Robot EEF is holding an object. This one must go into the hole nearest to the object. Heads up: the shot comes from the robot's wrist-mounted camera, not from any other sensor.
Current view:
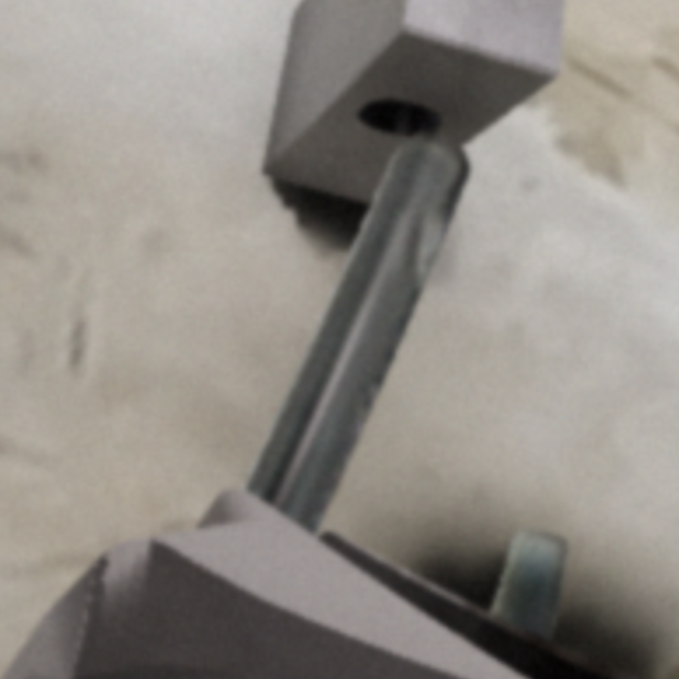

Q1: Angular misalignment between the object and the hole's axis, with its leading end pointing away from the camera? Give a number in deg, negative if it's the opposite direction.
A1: +1
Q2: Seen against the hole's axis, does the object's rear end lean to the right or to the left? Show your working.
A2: Leading end at (439, 144)
30 mm back along its center line: (340, 375)
If it were straight, that would be at (408, 393)
The difference has a component of 69.7 px to the left
At about 9.34 px/mm, that's 69.7 / 9.34 = 7.5 mm
Its rear end leans asin(7.5 / 30) = 14° that way, so its leading end points to the right
Answer: Left
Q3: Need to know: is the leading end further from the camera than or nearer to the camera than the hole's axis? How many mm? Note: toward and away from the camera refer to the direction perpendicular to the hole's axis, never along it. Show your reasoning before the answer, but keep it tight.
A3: Leading end at (439, 144), hole at (400, 118)
Gap along the axis ≈ 4.4 mm
Pushed straight in, it lands at (443, 111)
Its miss has a component of 12.5 px nearer to the camera
Scale that way ≈ 3.37 px/mm
Offset = 12.5 / 3.37 = 3.7 mm
Answer: Nearer, 3.7 mm
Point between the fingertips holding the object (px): (256, 559)
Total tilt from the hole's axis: 14 degrees
